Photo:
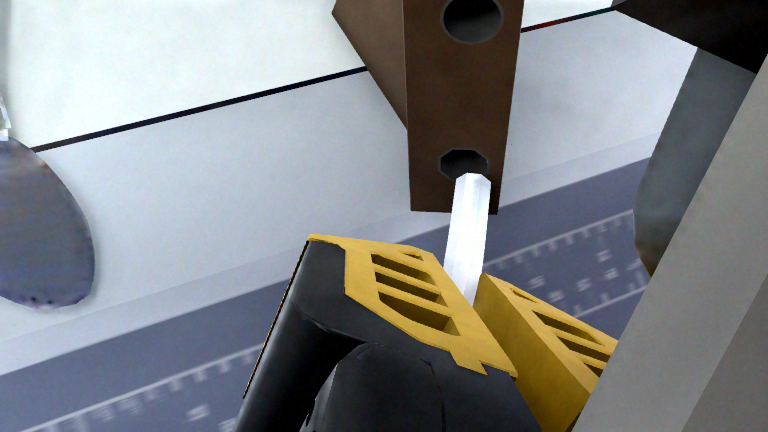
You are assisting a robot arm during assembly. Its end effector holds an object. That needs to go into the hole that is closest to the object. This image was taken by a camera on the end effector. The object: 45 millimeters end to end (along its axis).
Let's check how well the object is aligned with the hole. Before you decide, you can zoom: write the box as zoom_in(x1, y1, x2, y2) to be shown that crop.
zoom_in(370, 120, 560, 310)
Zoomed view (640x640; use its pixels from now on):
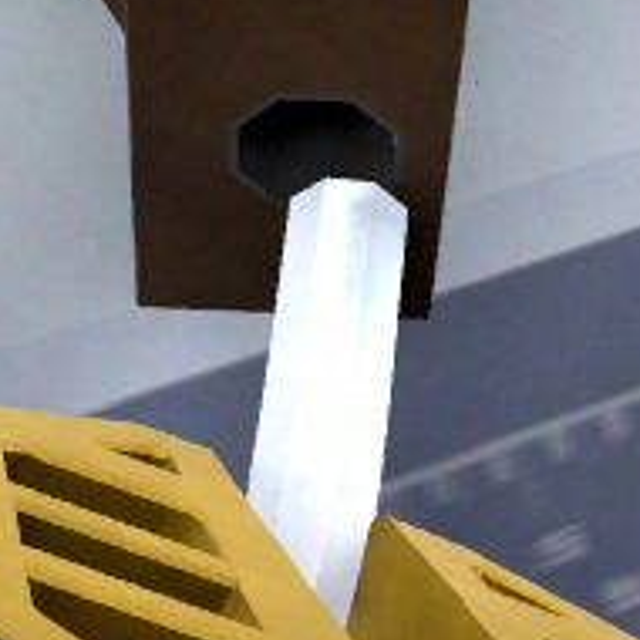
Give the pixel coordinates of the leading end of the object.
x=348, y=218
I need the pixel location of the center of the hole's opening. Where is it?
x=315, y=153
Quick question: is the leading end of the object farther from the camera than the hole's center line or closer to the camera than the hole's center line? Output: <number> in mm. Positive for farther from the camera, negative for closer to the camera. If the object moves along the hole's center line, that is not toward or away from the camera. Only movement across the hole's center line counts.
+2
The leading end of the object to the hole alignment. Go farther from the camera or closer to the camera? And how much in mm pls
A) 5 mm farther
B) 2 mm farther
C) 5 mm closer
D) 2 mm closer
D
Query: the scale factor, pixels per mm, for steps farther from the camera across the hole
9.9
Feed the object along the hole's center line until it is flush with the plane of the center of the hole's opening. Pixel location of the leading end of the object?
x=349, y=172
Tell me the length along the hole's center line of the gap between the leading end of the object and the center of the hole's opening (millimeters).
4
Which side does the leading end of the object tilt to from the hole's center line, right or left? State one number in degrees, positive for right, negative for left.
+6
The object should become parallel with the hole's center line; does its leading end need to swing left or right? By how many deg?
6 degrees left
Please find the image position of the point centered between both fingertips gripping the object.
x=253, y=538
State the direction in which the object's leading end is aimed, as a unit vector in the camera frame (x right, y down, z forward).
[0.21, -0.78, 0.59]
